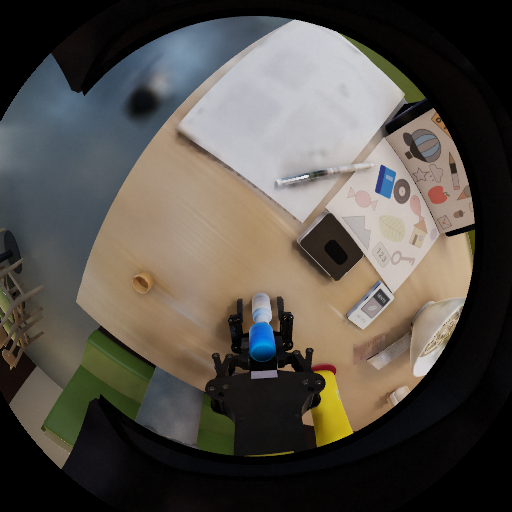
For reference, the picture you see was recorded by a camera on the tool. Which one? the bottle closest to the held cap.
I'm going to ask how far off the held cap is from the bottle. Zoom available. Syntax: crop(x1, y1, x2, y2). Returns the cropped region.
crop(230, 280, 340, 390)
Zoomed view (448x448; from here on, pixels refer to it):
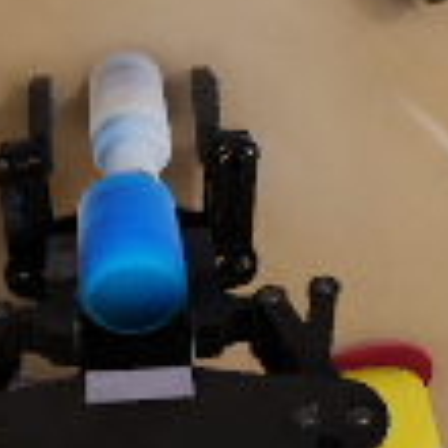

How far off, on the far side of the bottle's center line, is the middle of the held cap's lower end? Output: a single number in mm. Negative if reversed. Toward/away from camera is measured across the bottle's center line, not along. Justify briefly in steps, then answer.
Leading end at (126, 211), bottle at (134, 184)
Gap along the axis ≈ 29.6 mm
Pushed straight on, it lands at (121, 146)
Its miss has a component of 39.7 px closer to the camera
Scale that way ≈ 2.49 px/mm
Offset = 39.7 / 2.49 = 15.9 mm
Answer: -15.9

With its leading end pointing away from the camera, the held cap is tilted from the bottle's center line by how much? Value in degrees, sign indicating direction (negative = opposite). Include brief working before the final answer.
If it were straight, the held cap would be seen about 43° from end-on
It's seen about 34° from end-on
Its back end leans 43 - 34 = 9° closer to the camera, so its leading end points farther from the camera
Answer: 9

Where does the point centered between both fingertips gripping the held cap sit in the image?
(130, 262)

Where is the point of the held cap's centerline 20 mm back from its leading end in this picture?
(129, 255)

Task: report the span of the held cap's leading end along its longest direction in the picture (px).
96

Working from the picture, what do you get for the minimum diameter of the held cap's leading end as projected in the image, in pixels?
77

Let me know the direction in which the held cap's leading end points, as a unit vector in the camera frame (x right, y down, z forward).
[-0.02, -0.21, 0.98]

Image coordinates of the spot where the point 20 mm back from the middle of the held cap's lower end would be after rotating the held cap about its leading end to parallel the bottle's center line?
(130, 263)
